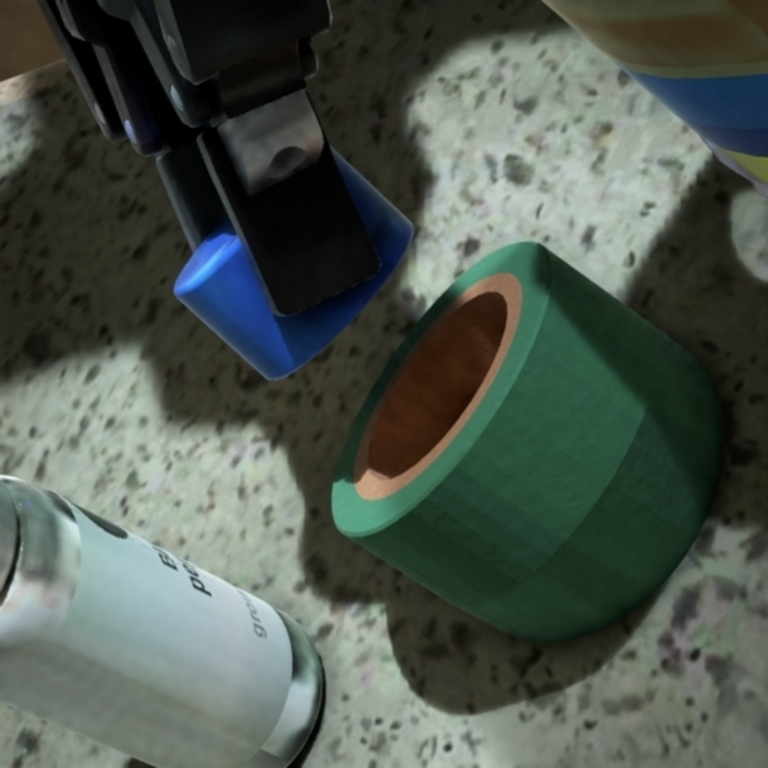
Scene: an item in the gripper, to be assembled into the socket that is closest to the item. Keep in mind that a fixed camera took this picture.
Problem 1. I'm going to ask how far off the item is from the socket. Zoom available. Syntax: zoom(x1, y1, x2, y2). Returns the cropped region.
zoom(190, 110, 650, 570)
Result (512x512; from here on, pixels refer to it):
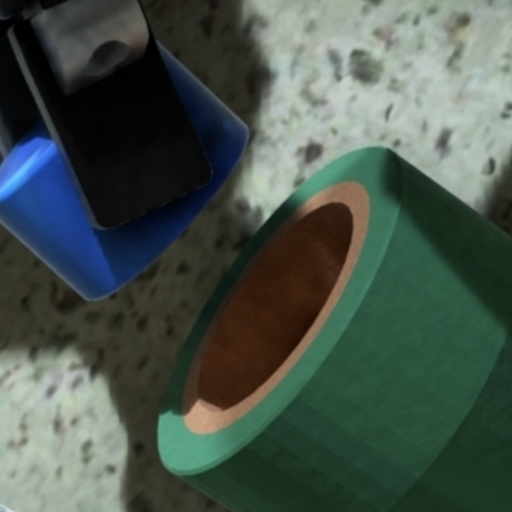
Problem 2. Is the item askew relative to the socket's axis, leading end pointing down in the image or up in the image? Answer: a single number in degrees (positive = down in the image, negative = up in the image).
8
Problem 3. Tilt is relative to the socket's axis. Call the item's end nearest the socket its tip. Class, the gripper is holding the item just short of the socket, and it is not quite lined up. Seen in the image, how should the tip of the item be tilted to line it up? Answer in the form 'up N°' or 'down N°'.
up 8°
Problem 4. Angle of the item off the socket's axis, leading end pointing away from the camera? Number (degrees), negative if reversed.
-5
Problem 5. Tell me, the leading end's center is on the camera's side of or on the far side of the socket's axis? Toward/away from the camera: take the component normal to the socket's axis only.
Far side
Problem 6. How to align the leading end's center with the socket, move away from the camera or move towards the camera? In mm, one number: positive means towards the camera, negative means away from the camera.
16.0
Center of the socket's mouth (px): (273, 306)
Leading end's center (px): (170, 216)
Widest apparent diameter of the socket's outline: 248 px
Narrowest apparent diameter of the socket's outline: 81 px
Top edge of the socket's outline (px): (344, 203)
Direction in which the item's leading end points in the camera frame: [0.72, 0.66, 0.23]
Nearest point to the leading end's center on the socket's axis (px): (182, 243)
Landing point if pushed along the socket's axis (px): (258, 277)
